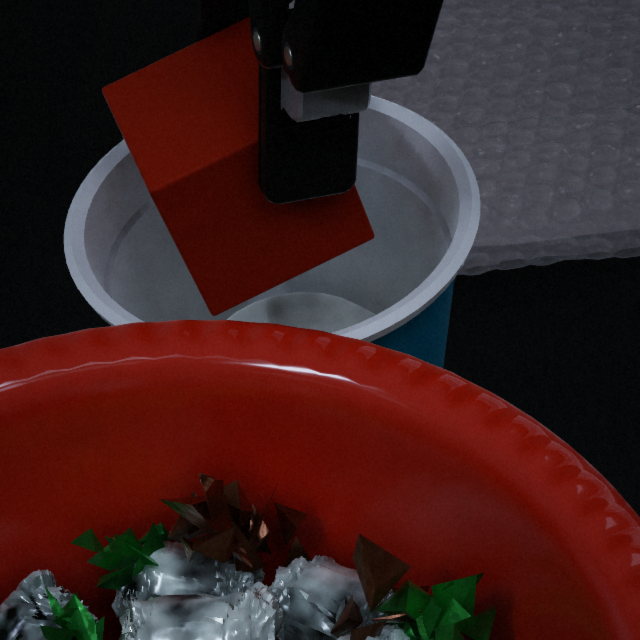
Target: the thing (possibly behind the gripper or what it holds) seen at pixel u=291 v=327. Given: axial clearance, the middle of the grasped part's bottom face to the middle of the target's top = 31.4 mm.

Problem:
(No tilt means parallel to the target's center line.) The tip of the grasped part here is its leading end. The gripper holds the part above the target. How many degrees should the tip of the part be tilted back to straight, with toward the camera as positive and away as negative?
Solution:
+2°
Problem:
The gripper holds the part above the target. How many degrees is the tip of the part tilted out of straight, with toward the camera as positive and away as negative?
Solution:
-2°
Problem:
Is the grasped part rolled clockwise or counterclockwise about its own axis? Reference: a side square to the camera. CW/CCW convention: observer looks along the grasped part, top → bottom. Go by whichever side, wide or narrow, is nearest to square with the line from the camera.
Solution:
Counterclockwise
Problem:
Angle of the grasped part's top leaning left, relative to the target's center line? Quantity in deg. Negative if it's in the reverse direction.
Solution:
12
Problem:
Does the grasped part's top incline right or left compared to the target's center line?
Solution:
Left
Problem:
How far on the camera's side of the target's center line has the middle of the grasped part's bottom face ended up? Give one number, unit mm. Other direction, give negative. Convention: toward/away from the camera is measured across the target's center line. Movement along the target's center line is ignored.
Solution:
-5.0
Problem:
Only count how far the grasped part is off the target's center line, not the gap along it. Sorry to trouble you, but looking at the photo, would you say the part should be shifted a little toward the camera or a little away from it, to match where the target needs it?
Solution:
toward
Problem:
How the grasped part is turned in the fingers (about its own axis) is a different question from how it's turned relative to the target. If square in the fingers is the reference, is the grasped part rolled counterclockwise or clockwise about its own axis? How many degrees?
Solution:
Clockwise, 1°
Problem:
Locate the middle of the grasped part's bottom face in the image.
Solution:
[266, 225]
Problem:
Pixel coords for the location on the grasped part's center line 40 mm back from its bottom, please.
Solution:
[213, 108]
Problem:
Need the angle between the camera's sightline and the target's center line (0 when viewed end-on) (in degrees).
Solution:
46°
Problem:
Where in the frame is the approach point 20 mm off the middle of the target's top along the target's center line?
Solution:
[283, 271]
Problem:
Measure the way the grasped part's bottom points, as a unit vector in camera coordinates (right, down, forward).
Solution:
[0.29, 0.65, 0.71]
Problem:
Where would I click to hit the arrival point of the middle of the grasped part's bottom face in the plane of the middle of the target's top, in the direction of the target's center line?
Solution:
[279, 316]
